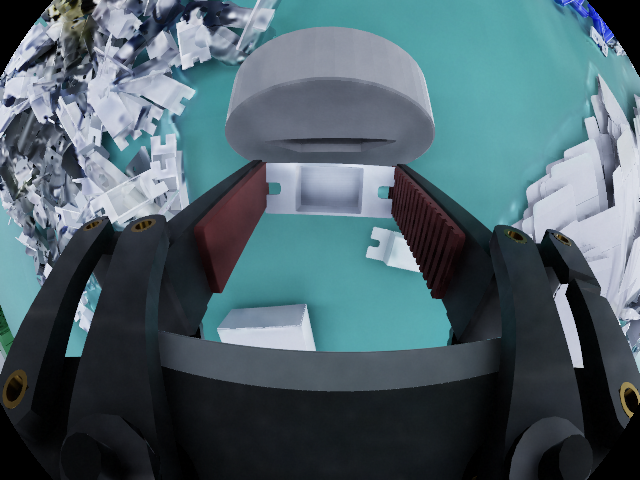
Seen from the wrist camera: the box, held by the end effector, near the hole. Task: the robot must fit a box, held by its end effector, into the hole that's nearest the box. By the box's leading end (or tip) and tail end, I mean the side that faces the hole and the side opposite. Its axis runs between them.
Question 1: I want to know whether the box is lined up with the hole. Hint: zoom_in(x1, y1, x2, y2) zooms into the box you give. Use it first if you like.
zoom_in(160, 70, 440, 350)
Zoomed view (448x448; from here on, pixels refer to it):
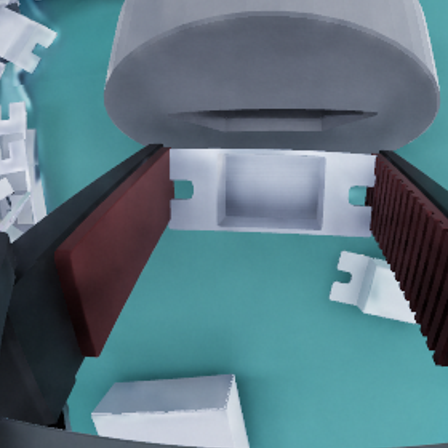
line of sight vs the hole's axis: 64°
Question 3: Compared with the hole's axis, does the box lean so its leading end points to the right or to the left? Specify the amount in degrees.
1° right
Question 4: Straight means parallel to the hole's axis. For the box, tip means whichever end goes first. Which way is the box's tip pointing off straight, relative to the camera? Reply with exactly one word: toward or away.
toward
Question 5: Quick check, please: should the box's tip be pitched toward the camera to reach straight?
No
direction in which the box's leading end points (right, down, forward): [0.02, -0.93, -0.37]
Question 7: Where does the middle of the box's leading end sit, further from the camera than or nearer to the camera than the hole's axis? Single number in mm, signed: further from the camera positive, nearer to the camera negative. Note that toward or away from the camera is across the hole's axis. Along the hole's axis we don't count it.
1.8
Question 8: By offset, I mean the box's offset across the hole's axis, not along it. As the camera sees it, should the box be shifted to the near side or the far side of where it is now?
the near side
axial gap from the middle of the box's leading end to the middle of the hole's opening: 8.5 mm
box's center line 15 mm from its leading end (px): (271, 196)
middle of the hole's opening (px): (272, 120)
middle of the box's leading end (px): (272, 148)
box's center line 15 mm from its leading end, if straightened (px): (272, 195)
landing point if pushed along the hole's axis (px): (272, 123)
